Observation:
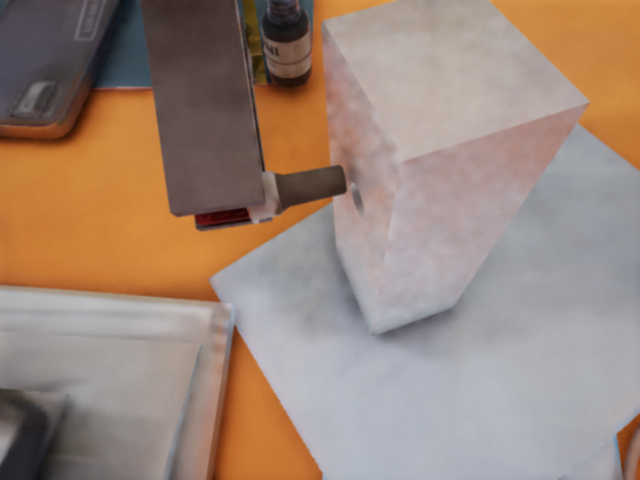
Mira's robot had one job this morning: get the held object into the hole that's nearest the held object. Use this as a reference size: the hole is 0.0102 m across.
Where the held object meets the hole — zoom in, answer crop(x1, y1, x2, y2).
crop(240, 110, 390, 260)
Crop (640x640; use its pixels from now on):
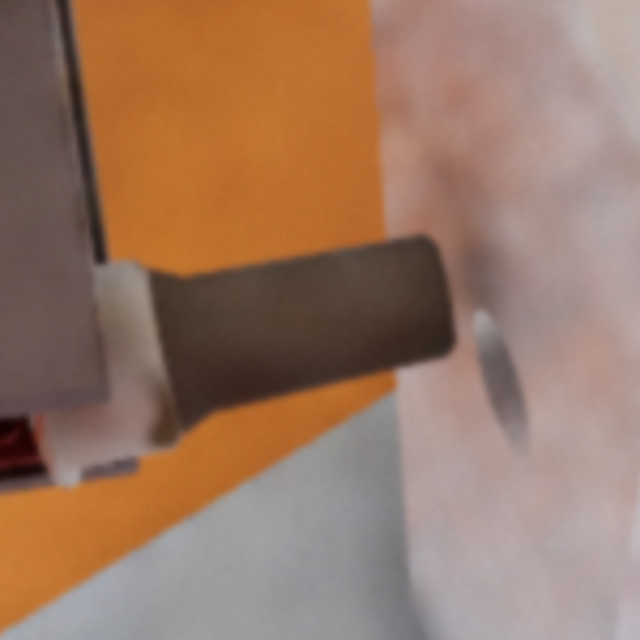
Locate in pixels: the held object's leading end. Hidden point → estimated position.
(444, 294)
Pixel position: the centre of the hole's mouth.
(501, 384)
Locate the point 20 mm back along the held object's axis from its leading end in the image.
(148, 355)
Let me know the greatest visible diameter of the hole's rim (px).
154 px
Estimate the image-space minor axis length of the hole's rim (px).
34 px
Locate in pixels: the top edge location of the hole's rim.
(478, 308)
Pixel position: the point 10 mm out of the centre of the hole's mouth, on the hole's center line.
(358, 430)
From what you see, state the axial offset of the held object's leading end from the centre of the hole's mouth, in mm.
1.6 mm
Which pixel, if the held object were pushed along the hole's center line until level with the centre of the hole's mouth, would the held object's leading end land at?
(467, 286)
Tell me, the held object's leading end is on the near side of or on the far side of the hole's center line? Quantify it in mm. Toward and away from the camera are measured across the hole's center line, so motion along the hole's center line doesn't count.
far side, 1.1 mm
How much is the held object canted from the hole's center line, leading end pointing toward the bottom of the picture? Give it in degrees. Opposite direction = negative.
5.9
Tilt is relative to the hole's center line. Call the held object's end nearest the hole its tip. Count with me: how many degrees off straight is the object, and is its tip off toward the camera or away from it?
6.0 degrees, toward the camera.
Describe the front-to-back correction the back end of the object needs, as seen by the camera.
Leaning toward the camera
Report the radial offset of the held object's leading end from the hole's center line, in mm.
6.9 mm
